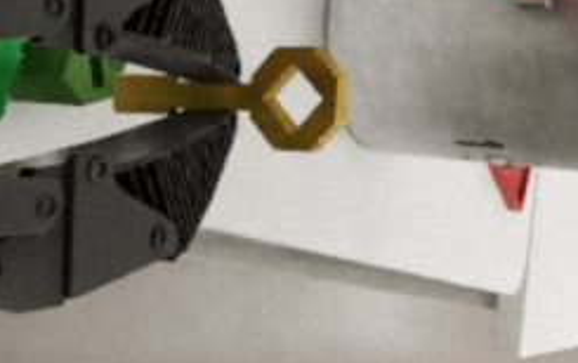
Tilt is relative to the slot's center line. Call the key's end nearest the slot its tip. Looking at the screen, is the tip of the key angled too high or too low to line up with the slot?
Too low

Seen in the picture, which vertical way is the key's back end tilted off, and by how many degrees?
Up, 2°

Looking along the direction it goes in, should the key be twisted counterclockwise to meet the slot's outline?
Yes.

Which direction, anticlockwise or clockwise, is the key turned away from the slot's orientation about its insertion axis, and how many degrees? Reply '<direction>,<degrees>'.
clockwise,13

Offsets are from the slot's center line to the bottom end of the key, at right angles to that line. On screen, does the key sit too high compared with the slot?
No

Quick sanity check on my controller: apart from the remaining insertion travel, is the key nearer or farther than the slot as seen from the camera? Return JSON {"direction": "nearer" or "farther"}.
{"direction": "nearer"}
